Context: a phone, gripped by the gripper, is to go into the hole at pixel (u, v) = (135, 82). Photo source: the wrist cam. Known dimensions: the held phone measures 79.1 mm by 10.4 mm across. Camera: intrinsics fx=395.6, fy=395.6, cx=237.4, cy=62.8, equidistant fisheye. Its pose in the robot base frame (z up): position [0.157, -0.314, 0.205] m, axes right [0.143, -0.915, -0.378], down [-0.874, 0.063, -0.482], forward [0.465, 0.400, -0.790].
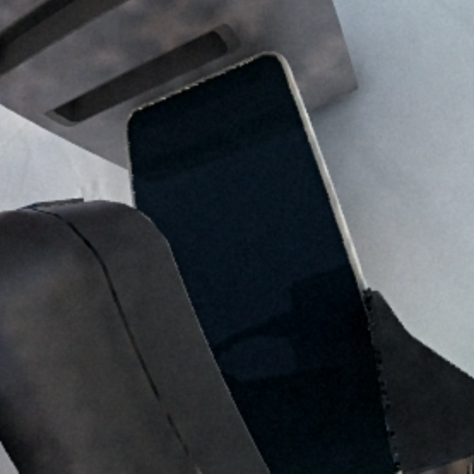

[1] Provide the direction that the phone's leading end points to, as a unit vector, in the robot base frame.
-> [0.92, 0.39, 0.00]
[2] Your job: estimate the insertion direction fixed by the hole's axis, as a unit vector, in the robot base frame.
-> [0.92, 0.40, 0.00]
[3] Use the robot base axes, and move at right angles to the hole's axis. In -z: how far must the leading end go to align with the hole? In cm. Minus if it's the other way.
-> -1.9
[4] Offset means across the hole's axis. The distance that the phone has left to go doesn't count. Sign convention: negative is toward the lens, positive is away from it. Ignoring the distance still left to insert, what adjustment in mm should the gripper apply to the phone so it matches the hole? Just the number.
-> -7
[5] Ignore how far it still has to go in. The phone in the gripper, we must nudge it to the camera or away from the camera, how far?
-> To the camera, 7 mm.
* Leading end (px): (200, 85)
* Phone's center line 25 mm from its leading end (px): (210, 134)
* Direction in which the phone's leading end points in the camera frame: [-0.22, -0.78, 0.59]
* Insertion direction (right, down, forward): [-0.23, -0.78, 0.59]
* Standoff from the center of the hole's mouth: 0.1 cm
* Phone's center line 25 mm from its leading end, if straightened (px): (211, 134)
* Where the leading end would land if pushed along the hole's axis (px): (199, 82)
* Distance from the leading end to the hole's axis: 2.9 cm
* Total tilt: 0 degrees
